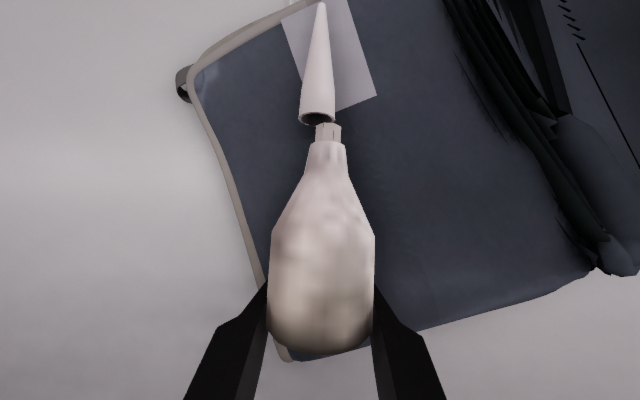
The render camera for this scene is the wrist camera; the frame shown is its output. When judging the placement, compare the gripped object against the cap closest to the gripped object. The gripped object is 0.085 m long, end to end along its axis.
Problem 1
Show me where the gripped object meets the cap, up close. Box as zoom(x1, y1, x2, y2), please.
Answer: zoom(250, 80, 370, 200)
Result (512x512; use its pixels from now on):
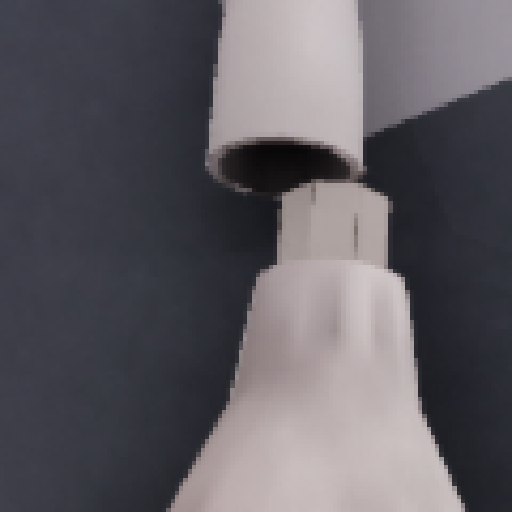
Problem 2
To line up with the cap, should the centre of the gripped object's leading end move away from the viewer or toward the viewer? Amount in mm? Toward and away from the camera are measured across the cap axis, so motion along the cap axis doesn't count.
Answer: 4.9 mm toward
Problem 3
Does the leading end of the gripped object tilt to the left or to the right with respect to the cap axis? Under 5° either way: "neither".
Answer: neither
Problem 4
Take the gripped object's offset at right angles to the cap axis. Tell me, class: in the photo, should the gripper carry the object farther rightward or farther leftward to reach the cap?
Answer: It should carry it farther leftward.
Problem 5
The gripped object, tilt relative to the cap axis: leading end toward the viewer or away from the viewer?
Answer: away
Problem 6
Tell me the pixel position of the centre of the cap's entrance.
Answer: (284, 170)
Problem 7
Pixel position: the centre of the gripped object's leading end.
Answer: (335, 206)
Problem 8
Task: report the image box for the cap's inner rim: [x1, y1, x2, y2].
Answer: [218, 141, 350, 195]
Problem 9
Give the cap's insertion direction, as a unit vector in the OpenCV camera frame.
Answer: [0.04, -1.00, 0.04]
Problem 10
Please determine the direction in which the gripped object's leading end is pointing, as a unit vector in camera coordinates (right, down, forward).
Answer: [0.05, -0.99, 0.10]
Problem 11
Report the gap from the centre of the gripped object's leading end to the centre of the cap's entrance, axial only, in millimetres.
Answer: 1.6
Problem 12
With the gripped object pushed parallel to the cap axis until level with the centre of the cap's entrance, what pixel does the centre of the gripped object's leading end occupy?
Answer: (335, 191)
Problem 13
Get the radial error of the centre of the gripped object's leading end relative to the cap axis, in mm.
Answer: 7.3
